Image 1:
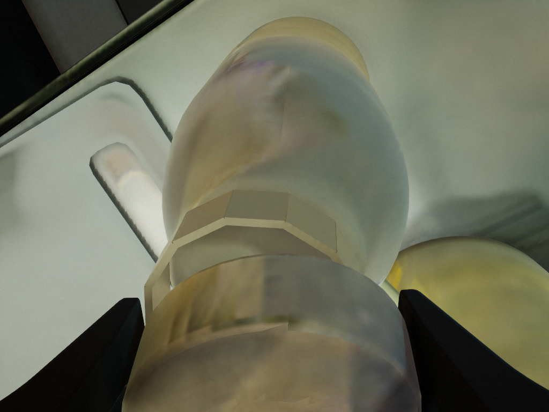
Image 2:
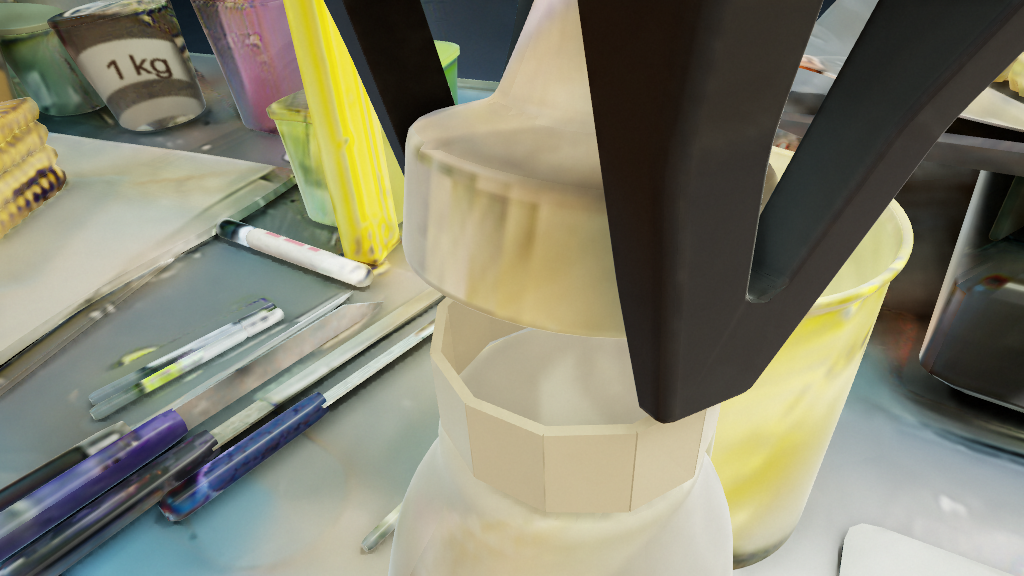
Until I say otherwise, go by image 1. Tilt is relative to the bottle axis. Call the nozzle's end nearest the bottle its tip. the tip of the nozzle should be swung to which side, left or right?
right
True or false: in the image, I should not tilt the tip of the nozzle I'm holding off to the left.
True
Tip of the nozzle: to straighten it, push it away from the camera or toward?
Away
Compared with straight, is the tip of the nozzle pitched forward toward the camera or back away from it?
The tip is pitched forward toward the camera.
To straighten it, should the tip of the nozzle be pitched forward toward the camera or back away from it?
The tip should be pitched back away from the camera.
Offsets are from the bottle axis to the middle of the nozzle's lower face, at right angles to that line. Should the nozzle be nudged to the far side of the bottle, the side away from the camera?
No
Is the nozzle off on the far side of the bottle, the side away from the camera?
Yes
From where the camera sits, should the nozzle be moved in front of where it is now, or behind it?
in front
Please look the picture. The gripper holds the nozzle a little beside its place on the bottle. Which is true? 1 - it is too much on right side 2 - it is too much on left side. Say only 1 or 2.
1
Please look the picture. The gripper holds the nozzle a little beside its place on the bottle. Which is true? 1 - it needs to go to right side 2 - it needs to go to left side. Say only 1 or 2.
2
